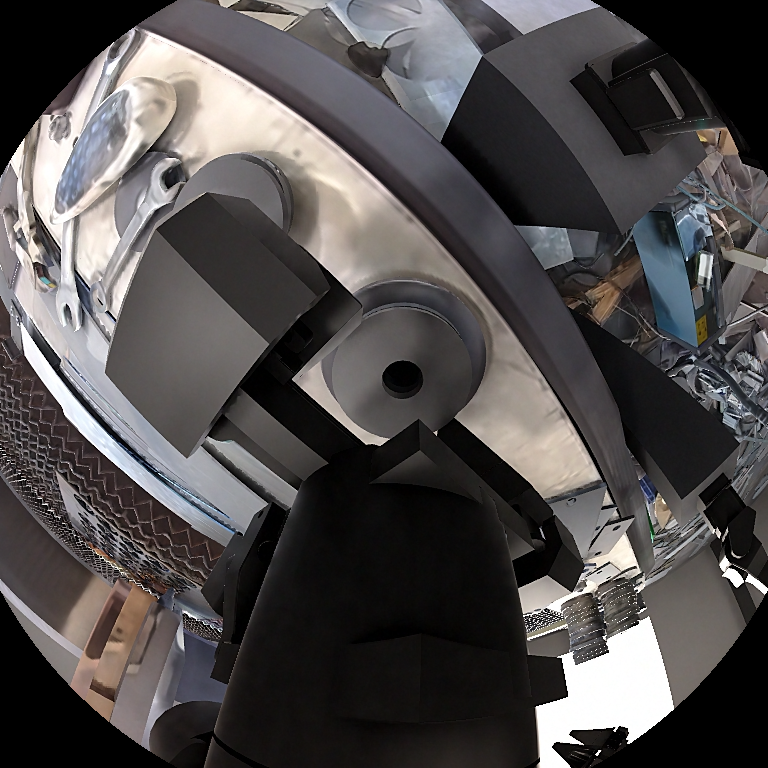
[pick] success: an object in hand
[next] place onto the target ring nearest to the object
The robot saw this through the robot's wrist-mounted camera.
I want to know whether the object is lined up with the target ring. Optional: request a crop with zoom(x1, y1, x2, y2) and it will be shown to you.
zoom(300, 230, 570, 500)
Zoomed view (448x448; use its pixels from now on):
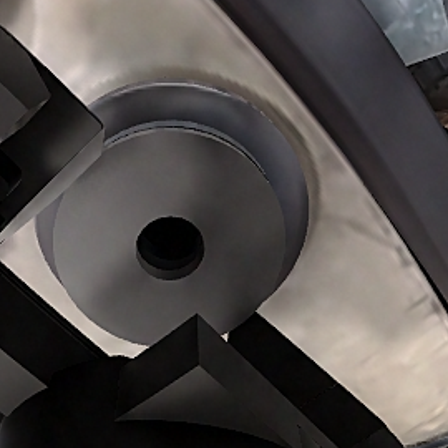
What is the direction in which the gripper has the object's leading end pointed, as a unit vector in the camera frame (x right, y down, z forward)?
[0.02, -0.40, 0.92]
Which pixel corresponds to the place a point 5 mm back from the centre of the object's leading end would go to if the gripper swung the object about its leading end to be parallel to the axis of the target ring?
(169, 247)
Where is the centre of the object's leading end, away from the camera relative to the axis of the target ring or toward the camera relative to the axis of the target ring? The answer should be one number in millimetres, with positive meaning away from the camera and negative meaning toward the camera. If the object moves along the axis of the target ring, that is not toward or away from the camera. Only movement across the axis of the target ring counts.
-0.4
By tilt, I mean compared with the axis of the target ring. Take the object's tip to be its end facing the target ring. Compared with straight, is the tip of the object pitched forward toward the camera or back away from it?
The tip is pitched back away from the camera.
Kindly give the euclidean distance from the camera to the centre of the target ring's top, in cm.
16.9 cm
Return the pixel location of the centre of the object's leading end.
(169, 240)
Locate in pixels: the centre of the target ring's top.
(170, 232)
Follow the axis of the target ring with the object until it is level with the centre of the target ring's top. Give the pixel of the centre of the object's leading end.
(169, 231)
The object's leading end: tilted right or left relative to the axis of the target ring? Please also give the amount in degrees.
Left, 2°
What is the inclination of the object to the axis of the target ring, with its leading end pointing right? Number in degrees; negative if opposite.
-2
